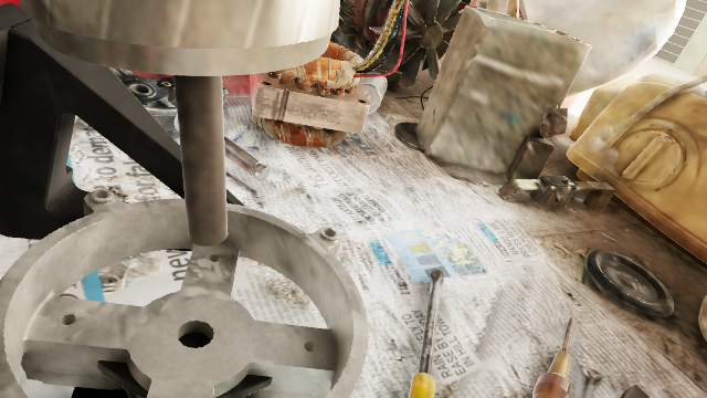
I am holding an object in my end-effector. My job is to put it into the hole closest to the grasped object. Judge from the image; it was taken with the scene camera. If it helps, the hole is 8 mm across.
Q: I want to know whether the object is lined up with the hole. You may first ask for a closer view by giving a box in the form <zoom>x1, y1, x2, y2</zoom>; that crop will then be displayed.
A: <zoom>70, 118, 350, 398</zoom>
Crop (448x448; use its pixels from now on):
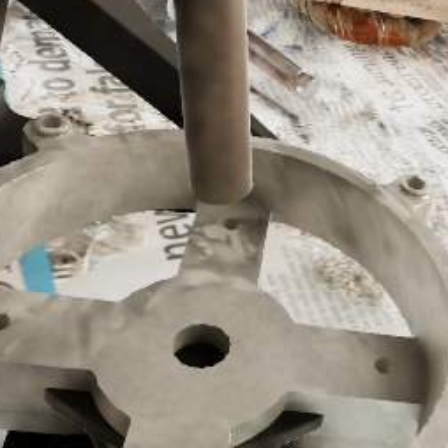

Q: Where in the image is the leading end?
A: x=221, y=186

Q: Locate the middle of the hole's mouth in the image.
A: x=201, y=345

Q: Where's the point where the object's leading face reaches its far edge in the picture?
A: x=224, y=168

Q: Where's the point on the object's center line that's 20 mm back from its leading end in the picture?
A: x=212, y=47

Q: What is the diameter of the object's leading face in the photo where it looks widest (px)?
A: 63 px

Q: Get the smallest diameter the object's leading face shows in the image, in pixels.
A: 36 px

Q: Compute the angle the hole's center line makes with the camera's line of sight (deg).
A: 40°

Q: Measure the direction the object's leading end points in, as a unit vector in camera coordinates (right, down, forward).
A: [-0.11, 0.84, 0.53]

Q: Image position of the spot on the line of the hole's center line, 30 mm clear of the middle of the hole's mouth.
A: x=224, y=189

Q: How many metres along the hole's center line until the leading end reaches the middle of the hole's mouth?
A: 0.0305 m

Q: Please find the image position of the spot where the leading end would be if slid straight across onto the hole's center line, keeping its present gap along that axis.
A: x=224, y=186

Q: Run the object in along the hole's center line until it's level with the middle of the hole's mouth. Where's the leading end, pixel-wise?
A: x=198, y=345

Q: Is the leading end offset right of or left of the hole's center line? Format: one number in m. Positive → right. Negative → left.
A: -0.0004

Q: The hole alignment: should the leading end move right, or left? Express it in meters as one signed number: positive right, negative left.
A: 0.0004

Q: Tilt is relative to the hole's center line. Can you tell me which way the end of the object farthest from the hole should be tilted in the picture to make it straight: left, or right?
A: Right

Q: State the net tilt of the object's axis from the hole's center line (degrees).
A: 9°
